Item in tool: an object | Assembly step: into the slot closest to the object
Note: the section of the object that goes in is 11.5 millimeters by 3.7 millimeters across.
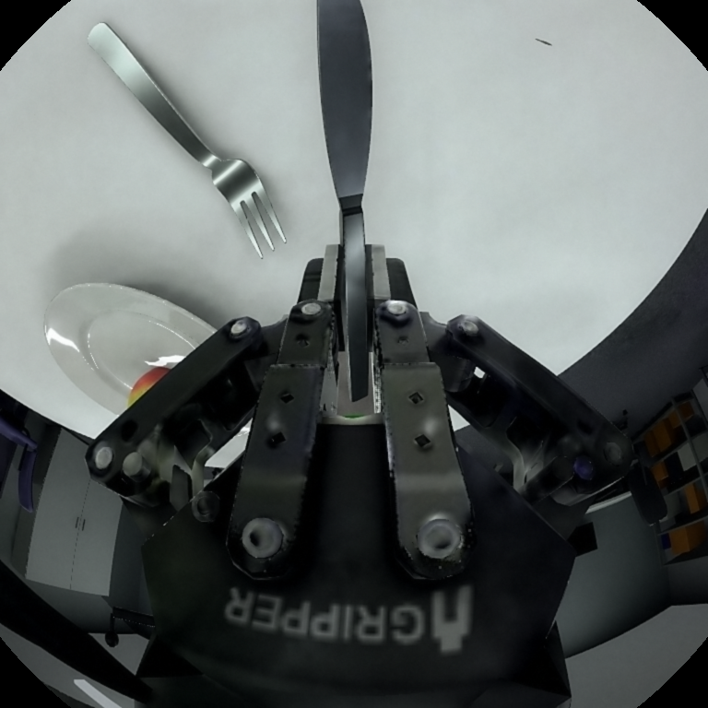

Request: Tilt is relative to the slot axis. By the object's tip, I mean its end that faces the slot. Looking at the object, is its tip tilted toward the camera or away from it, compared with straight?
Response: toward
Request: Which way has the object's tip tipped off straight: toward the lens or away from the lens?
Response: Toward the lens, by 5°.
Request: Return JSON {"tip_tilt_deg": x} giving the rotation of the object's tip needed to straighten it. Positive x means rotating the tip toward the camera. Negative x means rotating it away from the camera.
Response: {"tip_tilt_deg": -5}
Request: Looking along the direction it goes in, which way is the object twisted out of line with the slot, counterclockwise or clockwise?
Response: It's twisted 26° counterclockwise out of line.
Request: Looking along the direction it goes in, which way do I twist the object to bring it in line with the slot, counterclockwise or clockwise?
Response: Twist it 26° clockwise.
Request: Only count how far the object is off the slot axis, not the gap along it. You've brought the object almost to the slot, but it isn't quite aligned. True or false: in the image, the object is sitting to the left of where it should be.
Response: False
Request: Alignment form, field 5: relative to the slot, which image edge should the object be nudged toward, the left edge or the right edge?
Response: Left edge
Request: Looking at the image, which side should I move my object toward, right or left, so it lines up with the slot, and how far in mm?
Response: Left, 4 mm
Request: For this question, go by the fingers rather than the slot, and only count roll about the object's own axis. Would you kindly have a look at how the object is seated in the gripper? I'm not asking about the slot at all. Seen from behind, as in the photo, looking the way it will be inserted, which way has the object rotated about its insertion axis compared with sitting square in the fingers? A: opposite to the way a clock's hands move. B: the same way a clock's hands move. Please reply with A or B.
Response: A
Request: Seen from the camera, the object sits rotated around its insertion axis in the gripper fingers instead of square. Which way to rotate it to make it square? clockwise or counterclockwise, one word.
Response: clockwise
